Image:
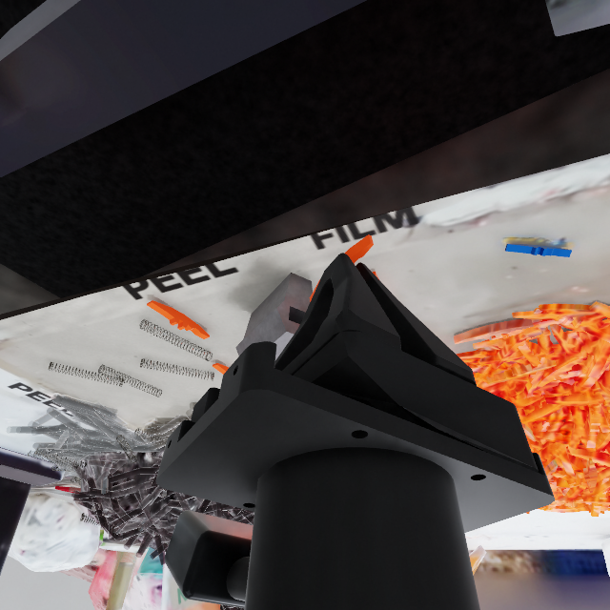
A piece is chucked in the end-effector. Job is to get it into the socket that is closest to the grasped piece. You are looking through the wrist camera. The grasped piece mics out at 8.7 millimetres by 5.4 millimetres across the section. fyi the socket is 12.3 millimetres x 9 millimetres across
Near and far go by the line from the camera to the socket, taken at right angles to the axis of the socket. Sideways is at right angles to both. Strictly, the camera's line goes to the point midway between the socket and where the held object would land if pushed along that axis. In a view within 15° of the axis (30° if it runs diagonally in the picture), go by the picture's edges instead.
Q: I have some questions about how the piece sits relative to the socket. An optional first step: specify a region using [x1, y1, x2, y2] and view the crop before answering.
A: [240, 270, 340, 370]
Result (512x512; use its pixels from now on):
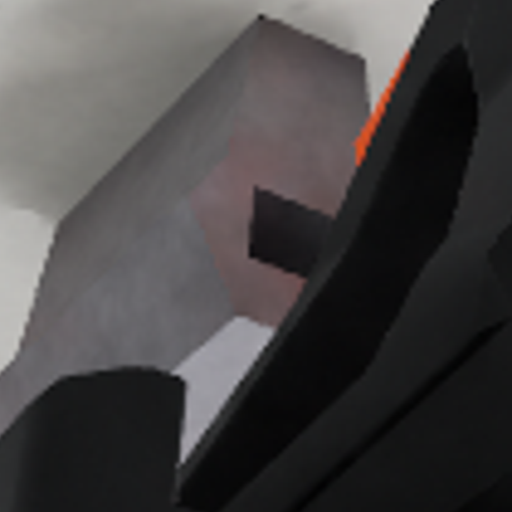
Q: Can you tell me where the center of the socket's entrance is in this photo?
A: (301, 240)
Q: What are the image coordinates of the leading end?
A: (362, 167)
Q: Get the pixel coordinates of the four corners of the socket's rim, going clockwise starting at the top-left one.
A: (253, 185), (352, 224), (349, 295), (248, 257)
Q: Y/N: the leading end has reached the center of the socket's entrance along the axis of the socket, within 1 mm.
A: no
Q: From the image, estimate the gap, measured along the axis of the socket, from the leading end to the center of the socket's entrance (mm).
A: 18 mm
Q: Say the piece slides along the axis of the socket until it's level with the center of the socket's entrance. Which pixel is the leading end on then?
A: (269, 250)
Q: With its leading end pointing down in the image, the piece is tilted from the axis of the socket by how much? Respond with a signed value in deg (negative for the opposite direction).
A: 3
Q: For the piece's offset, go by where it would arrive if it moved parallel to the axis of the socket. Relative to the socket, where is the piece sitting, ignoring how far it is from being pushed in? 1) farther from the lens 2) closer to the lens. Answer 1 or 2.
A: 2
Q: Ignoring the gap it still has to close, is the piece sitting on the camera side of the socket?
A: Yes
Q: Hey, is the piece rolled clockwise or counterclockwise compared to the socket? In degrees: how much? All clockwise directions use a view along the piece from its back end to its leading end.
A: counterclockwise, 5°
